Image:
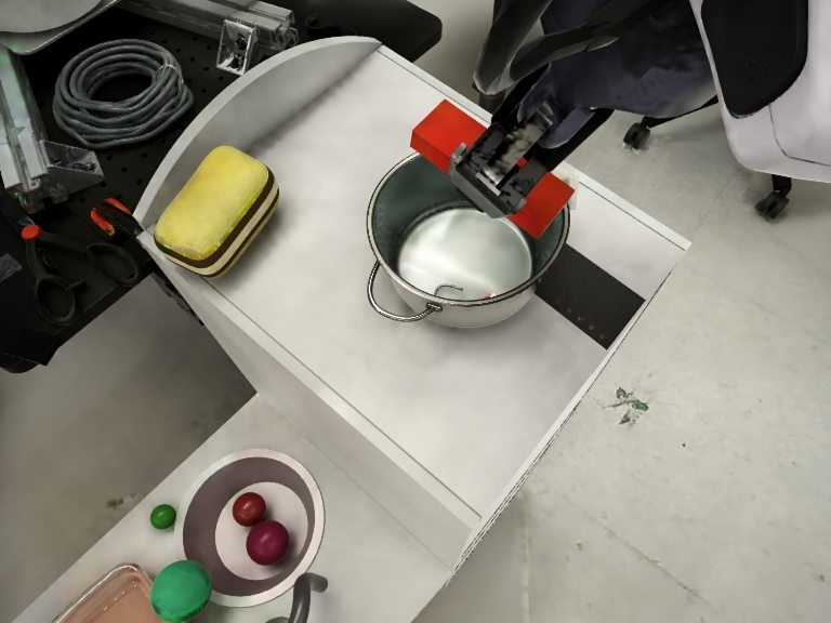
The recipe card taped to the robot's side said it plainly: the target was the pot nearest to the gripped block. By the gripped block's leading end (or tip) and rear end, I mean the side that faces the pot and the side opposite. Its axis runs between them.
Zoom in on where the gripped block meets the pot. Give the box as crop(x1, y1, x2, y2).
crop(300, 40, 740, 480)
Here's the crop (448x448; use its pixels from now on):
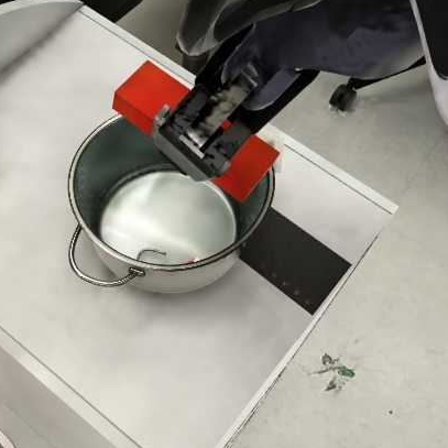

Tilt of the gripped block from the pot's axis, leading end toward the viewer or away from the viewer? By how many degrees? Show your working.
Leading end at (191, 137)
10 mm back along its center line: (195, 126)
If it were straight, that would be at (192, 125)
The difference has a component of 1.5 px toward the viewer
At about 1.48 px/mm, that's 1.5 / 1.48 = 1.0 mm
Its rear end leans asin(1.0 / 10) = 6° that way, so its leading end points away from the viewer
Answer: away, 6°

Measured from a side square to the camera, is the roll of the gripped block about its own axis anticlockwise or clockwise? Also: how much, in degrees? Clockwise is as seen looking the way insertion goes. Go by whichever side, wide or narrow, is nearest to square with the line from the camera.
clockwise, 16°

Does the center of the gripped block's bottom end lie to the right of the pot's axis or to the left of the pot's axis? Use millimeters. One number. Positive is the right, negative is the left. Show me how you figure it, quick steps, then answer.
Leading end at (191, 137), pot at (171, 179)
Gap along the axis ≈ 36.4 mm
Pushed straight in, it lands at (186, 178)
Its miss has a component of 14.8 px to the right
Scale that way ≈ 1.7 px/mm
Offset = 14.8 / 1.7 = 8.7 mm
Answer: 8.7

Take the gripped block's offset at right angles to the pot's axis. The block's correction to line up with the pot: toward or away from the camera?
Toward

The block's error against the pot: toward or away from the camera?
Away

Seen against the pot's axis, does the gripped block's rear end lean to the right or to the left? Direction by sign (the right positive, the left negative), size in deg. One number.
9

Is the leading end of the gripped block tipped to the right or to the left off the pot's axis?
left
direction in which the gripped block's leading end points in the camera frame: [-0.12, 0.35, 0.93]
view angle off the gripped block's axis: 36°
